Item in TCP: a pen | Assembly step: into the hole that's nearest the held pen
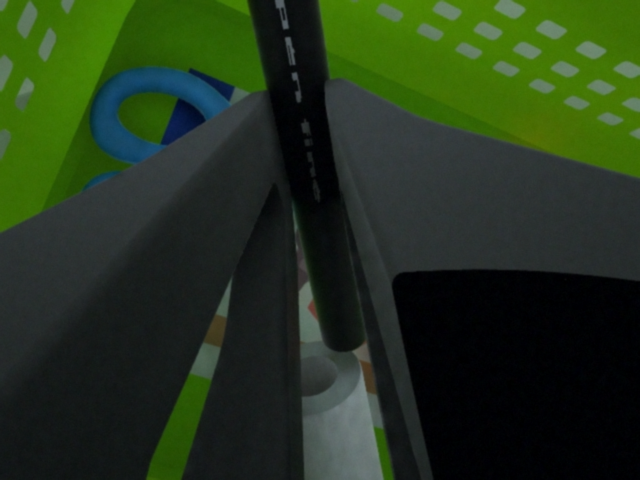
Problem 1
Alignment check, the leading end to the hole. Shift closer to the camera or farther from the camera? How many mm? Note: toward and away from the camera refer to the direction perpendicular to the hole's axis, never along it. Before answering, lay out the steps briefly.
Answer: Leading end at [345, 337], hole at [310, 375]
Gap along the axis ≈ 5.0 mm
Pushed straight in, it lands at [348, 355]
Its miss has a component of 10.0 px farther from the camera
Scale that way ≈ 3.4 px/mm
Offset = 10.0 / 3.4 = 2.9 mm
=> 2.9 mm closer
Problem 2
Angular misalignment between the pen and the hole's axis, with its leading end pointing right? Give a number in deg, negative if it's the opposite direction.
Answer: -1
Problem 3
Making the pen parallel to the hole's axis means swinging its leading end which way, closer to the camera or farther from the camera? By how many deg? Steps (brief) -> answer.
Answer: Leading end at [345, 337]
50 mm back along its center line: [300, 96]
If it were straight, that would be at [292, 89]
The difference has a component of 7.1 px closer to the camera
At about 1.4 px/mm, that's 7.1 / 1.4 = 5.1 mm
Its tail end leans asin(5.1 / 50) = 6° that way, so its leading end points farther from the camera
=> 6 degrees closer
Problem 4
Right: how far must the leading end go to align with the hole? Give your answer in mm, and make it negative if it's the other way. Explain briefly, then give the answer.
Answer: Leading end at [345, 337], hole at [310, 375]
Gap along the axis ≈ 5.0 mm
Pushed straight in, it lands at [348, 355]
Its miss has a component of 41.7 px right
Scale that way ≈ 4.87 px/mm
Offset = 41.7 / 4.87 = 8.6 mm
=> -8.6
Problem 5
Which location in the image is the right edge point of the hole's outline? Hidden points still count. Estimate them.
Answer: [337, 368]
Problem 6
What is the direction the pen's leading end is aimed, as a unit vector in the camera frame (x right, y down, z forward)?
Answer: [0.16, 0.81, 0.56]
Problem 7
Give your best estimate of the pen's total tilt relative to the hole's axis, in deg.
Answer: 6
